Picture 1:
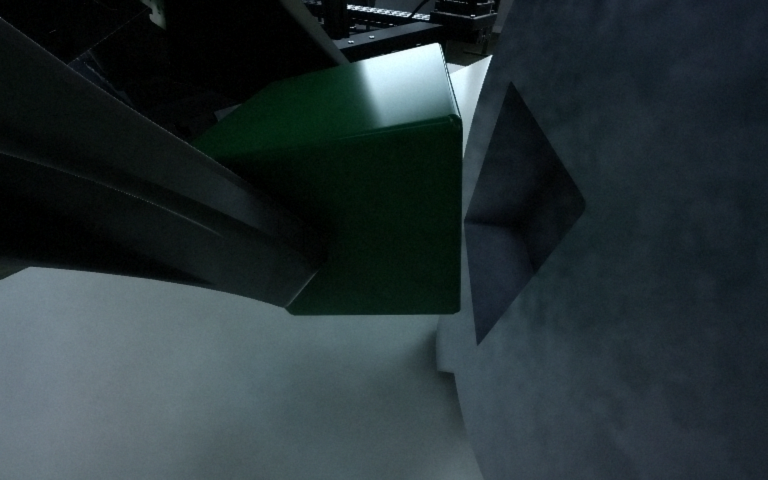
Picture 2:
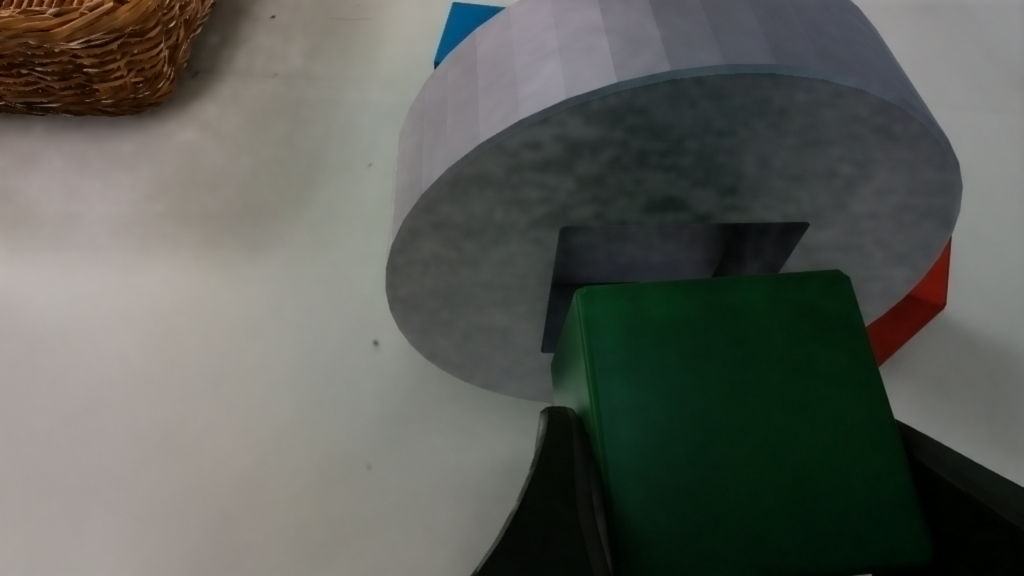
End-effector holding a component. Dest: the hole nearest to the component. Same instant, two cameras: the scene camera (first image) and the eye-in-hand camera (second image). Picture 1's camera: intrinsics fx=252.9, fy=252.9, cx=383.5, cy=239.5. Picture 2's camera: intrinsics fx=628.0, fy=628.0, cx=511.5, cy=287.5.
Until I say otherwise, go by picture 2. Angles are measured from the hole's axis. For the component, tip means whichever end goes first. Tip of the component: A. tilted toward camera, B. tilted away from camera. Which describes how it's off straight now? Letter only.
A

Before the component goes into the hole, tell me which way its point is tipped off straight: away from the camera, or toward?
Toward

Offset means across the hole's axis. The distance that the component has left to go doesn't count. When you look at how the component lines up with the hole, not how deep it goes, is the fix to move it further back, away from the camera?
Yes

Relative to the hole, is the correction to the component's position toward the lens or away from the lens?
Away from the lens

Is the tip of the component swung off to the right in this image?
Yes.

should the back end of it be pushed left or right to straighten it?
right

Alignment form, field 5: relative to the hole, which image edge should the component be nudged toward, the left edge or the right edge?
Left edge

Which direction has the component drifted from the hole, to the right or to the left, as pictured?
It has drifted to the right.
